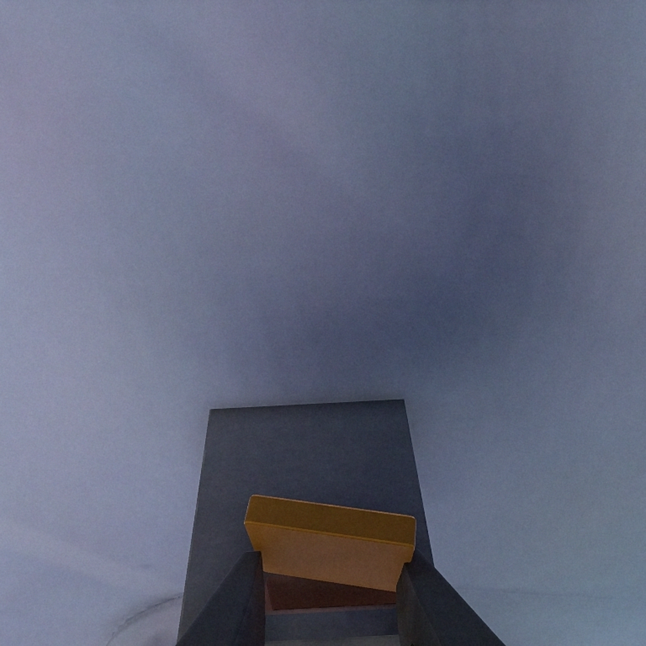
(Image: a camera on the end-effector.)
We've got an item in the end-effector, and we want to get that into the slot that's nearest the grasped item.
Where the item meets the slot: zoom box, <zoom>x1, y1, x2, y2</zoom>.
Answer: <zoom>240, 376, 510, 646</zoom>
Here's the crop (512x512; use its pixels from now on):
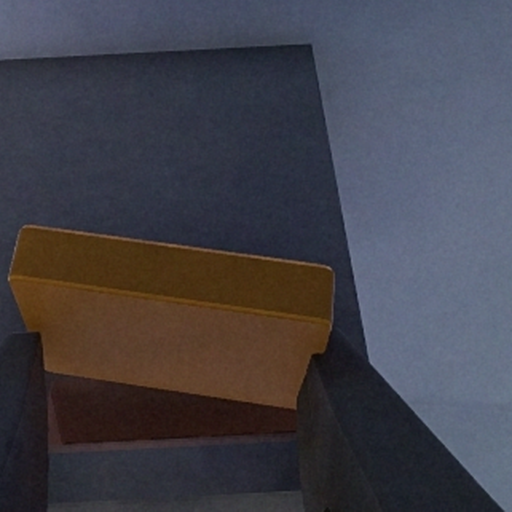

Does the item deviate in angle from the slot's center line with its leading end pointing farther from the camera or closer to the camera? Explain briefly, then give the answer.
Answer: If it were straight, the item would be seen about 26° from end-on
It's seen about 16° from end-on
Its rear end leans 26 - 16 = 10° closer to the camera, so its leading end points farther from the camera
Answer: Farther

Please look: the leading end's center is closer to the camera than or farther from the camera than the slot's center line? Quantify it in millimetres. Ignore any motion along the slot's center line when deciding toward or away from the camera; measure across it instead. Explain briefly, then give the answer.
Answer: Leading end at [176, 366], slot at [179, 405]
Gap along the axis ≈ 13.6 mm
Pushed straight in, it lands at [180, 428]
Its miss has a component of 22.4 px closer to the camera
Scale that way ≈ 9.43 px/mm
Offset = 22.4 / 9.43 = 2.4 mm
Answer: 2.4 mm closer

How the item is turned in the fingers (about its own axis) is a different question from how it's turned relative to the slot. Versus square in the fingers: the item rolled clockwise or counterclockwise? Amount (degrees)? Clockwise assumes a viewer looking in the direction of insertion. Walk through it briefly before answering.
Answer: Across its leading end, its midline runs from [46, 347] to [310, 386]
Square in the fingers, that would run from [44, 371] to [309, 361]
So it's rolled about 10° clockwise
Answer: 10 degrees clockwise

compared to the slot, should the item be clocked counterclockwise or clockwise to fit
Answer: counterclockwise
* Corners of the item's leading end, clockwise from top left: [51, 323], [311, 361], [308, 412], [41, 371]
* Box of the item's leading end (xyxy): [41, 323, 311, 412]
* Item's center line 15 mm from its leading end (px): [173, 316]
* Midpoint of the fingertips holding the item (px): [171, 381]
